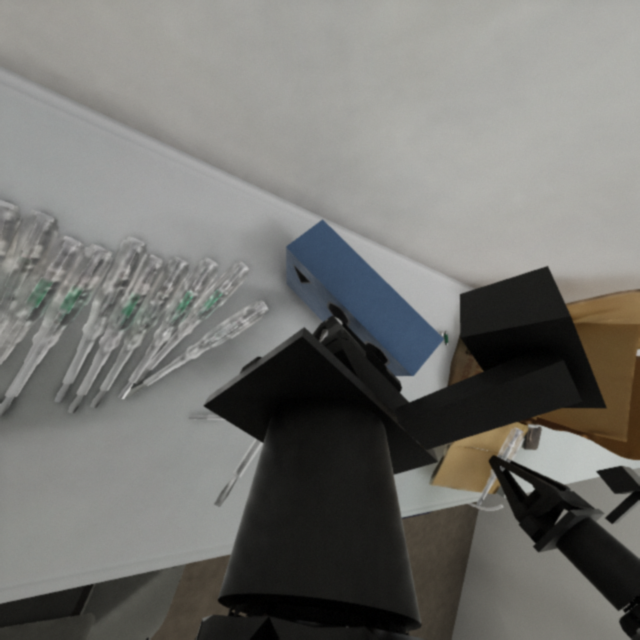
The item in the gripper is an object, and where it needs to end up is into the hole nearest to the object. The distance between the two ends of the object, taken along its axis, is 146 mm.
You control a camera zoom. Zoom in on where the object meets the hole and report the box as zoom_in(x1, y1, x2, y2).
zoom_in(290, 250, 390, 350)
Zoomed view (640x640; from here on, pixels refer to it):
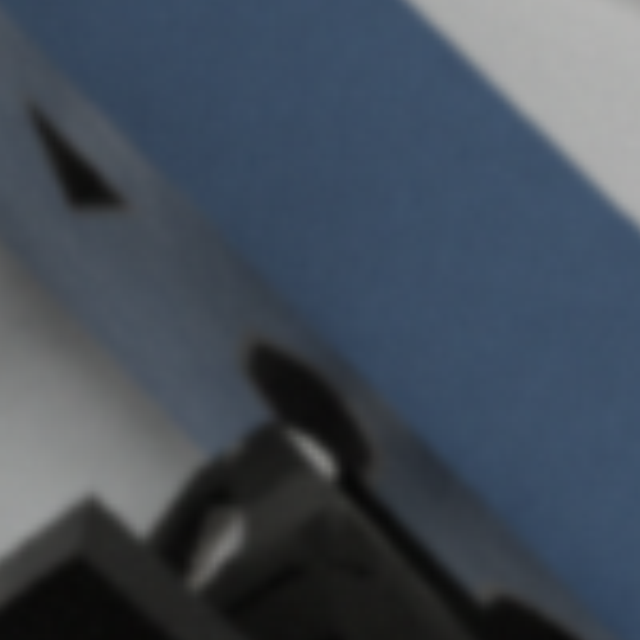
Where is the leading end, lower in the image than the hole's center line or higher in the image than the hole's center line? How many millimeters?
3.1 mm lower
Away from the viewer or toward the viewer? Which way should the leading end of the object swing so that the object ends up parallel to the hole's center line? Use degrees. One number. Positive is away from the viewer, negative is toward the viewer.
-10
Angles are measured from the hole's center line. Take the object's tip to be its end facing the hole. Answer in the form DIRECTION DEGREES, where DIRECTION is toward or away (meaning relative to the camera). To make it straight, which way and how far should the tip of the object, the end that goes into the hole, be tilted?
toward 10
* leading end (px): (297, 455)
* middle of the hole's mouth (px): (310, 412)
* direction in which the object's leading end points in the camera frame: [0.51, -0.74, 0.44]
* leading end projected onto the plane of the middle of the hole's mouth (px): (325, 429)
